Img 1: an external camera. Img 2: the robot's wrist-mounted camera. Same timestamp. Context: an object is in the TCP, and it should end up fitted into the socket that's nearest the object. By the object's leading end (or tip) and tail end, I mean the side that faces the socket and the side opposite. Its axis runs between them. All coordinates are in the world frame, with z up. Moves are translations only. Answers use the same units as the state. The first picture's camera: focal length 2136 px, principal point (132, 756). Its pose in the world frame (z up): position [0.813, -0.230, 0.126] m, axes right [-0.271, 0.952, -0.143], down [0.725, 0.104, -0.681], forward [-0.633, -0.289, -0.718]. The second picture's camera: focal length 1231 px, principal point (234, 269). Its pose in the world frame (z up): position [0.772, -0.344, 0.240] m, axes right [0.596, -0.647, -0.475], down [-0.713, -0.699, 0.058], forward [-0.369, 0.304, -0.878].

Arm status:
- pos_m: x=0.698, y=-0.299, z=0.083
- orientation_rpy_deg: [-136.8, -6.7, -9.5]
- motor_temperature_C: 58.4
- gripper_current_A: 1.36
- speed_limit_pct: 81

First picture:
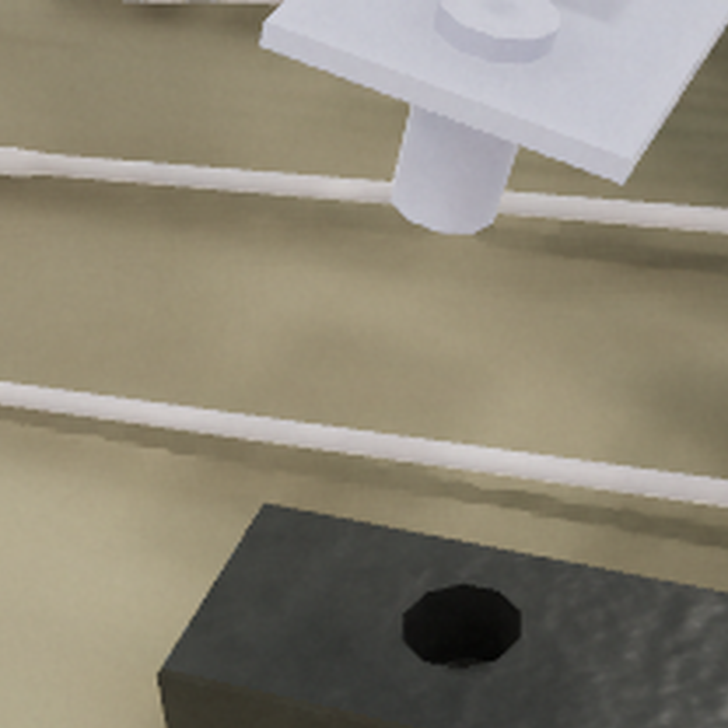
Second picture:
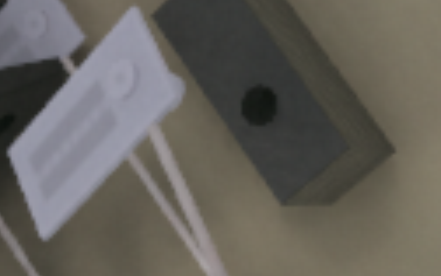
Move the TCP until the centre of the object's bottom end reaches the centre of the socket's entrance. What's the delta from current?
x=0.000, y=0.000, z=-0.033

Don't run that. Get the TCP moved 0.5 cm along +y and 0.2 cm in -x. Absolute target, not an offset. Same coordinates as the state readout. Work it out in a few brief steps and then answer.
Now at x=0.698, y=-0.299, z=0.083
Move by x=-0.002, y=0.005, z=0.000
x: 0.698 - 0.002 = 0.696
y: -0.299 + 0.005 = -0.294
z: 0.083 + 0.000 = 0.083
Answer: x=0.696, y=-0.294, z=0.083
